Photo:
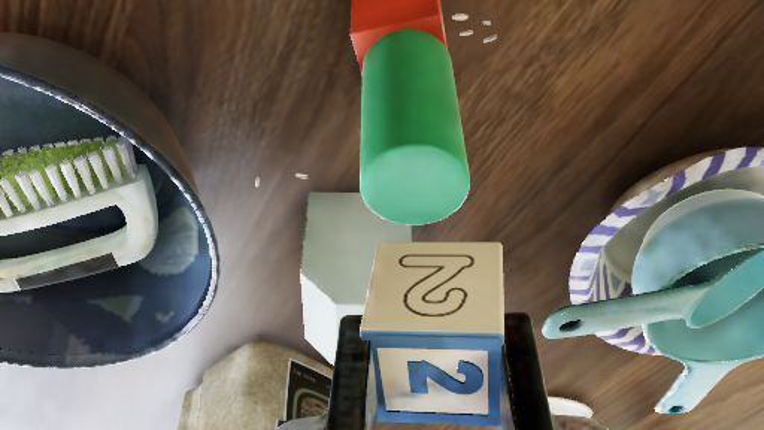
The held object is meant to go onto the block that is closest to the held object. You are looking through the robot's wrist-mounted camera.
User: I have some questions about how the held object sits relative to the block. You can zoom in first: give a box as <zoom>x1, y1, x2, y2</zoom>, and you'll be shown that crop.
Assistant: <zoom>220, 60, 580, 420</zoom>
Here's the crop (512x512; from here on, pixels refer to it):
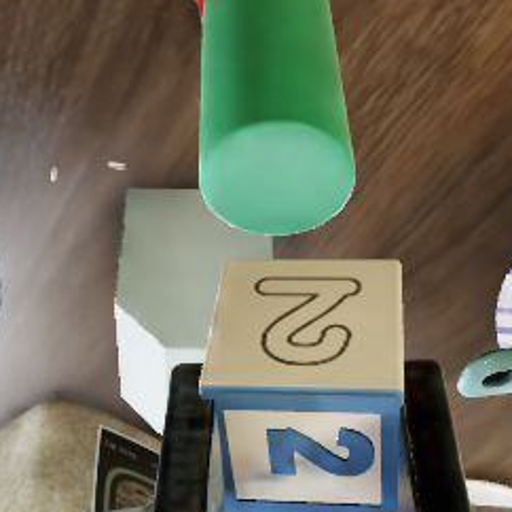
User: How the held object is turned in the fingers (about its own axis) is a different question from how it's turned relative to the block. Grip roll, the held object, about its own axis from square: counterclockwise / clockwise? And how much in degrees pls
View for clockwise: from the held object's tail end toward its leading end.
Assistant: counterclockwise, 2 degrees
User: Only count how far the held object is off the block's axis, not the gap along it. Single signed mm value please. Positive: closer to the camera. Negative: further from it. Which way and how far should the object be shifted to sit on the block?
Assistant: 16.6
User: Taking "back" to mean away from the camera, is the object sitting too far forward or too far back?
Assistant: too far back
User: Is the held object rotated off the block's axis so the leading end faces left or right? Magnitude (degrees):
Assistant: right, 7 degrees
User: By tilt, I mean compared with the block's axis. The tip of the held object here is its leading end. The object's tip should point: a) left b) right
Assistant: a
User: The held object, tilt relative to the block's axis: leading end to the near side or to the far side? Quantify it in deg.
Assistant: far side, 7 degrees
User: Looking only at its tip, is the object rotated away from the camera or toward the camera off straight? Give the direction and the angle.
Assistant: Away from the camera, 7°
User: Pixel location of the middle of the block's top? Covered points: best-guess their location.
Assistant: [277, 184]
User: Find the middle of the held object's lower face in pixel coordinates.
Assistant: [315, 322]
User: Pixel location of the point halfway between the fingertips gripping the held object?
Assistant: [304, 398]
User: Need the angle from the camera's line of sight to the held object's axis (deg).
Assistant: 44 degrees
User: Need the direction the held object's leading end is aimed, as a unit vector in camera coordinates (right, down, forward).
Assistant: [0.12, -0.61, 0.78]
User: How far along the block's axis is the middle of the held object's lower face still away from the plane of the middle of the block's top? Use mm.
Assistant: 19.6 mm
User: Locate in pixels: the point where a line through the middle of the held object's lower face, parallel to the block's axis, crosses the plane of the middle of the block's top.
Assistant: [308, 244]
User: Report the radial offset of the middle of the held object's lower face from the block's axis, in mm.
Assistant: 17.3 mm
